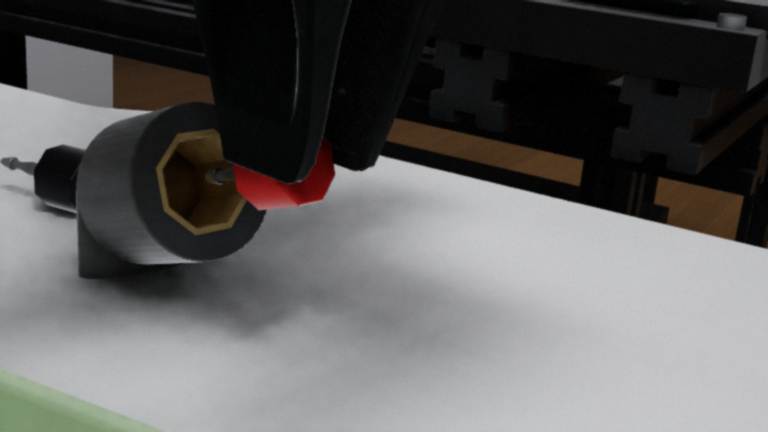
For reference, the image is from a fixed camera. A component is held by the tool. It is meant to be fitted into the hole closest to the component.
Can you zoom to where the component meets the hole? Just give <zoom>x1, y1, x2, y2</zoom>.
<zoom>80, 80, 280, 280</zoom>
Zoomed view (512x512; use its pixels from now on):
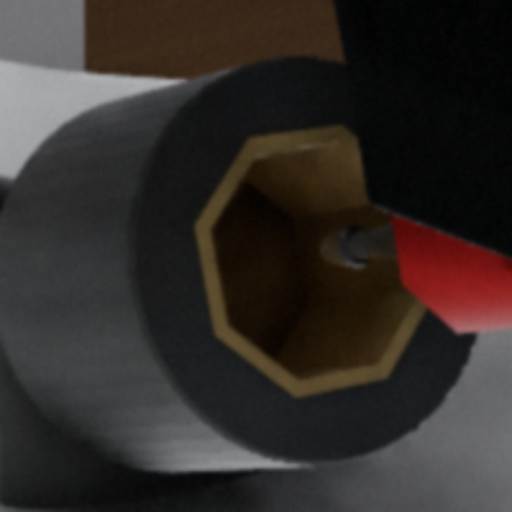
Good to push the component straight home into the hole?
Not yet. Swing the component's back end 6 degrees toward the viewer, pivoting on its leading end. Then push it straight in.
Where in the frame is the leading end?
[327, 250]
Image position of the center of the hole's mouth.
[319, 260]
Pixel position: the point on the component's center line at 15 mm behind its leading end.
[431, 235]
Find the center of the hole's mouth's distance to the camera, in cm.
24.9 cm
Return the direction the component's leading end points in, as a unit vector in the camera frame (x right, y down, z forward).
[-0.72, 0.06, 0.69]
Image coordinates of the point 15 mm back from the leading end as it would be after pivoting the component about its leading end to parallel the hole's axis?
[417, 235]
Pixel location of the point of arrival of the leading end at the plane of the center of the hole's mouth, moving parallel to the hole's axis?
[313, 252]
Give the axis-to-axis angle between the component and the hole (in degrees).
6 degrees
